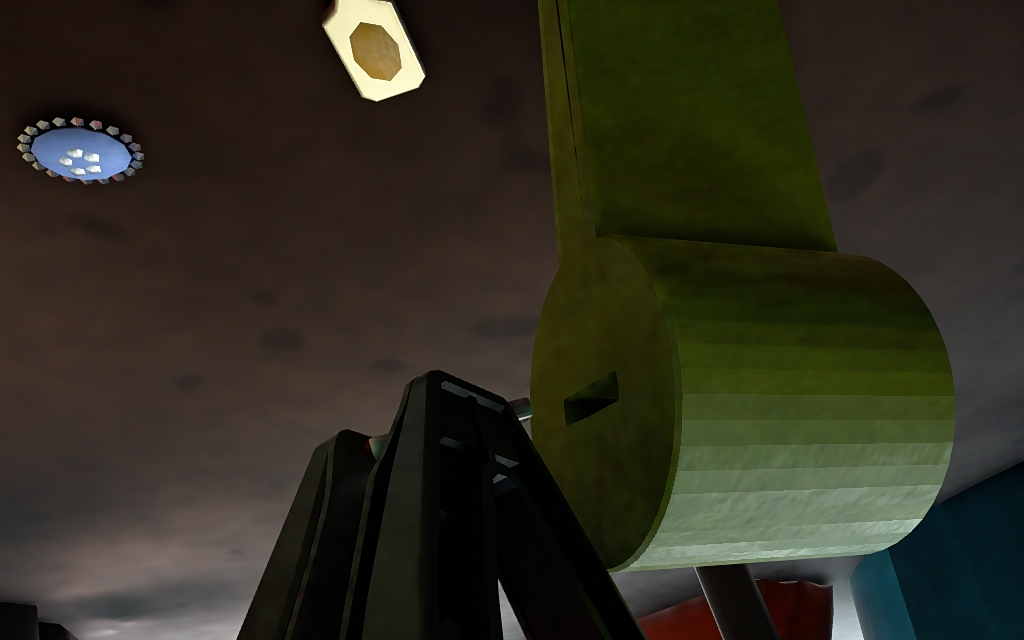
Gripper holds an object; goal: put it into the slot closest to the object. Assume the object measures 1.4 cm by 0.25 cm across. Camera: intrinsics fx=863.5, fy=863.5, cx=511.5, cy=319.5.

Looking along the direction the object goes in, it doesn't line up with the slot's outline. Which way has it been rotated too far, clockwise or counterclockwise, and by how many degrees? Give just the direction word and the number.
counterclockwise 6

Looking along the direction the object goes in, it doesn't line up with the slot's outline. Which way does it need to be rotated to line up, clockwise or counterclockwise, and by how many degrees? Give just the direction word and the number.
clockwise 6

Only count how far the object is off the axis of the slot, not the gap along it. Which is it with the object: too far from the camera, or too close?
Too far from the camera, 1.7 mm.

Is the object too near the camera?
No

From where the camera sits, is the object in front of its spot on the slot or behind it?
behind

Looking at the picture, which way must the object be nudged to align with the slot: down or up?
Up

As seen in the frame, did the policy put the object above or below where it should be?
Below

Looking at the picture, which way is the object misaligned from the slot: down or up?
Down

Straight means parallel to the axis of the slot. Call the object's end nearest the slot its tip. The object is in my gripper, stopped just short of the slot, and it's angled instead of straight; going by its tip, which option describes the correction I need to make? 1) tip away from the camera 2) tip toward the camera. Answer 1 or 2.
2

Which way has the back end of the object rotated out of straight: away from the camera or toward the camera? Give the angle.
Toward the camera, 5°

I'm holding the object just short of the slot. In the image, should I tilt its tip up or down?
Down

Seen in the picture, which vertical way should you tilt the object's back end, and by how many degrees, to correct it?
Up, 14°

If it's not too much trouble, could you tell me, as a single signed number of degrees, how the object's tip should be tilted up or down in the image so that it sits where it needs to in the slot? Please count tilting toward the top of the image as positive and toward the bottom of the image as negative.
-14°
